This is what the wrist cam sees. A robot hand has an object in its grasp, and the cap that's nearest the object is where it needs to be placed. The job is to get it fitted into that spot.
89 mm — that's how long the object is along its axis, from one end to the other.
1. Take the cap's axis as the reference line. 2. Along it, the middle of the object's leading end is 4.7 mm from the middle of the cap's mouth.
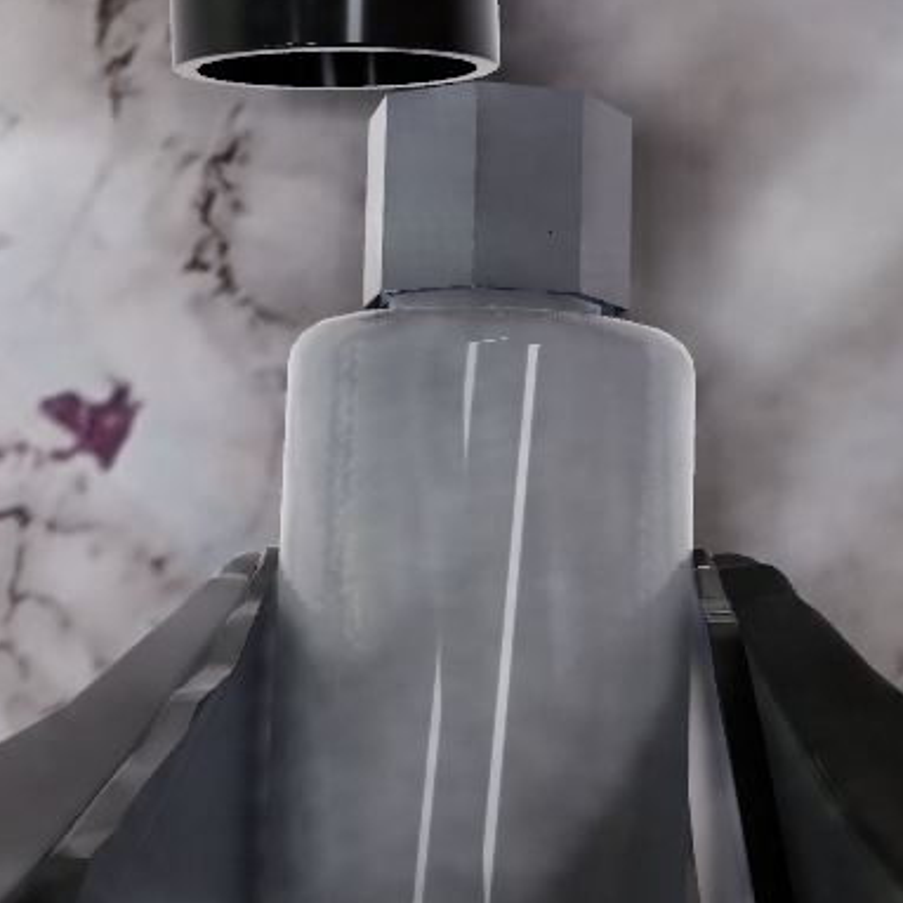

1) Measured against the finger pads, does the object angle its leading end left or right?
right

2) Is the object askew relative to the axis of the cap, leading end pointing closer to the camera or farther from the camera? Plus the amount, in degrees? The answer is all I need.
10 degrees farther

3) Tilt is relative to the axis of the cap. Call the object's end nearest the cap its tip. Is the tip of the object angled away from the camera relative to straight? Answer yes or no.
yes

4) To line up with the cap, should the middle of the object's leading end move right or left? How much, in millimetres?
13.7 mm left

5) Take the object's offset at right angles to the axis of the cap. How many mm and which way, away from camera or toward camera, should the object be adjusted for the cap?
2.4 mm away from the camera.

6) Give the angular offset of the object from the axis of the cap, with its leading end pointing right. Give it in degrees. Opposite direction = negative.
+4

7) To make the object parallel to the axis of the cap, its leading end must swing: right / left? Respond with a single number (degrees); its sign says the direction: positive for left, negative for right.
+4

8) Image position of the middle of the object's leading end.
(499, 118)

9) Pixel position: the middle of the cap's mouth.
(339, 69)

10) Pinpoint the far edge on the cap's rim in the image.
(345, 87)

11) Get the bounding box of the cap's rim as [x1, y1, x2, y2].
[195, 49, 477, 87]

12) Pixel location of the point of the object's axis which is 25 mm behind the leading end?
(491, 406)

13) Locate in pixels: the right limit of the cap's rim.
(480, 67)

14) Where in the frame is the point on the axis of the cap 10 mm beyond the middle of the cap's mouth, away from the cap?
(343, 185)

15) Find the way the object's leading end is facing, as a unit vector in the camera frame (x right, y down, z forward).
[0.02, -0.99, 0.13]

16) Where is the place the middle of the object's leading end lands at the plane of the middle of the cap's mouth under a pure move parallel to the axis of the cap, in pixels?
(497, 63)
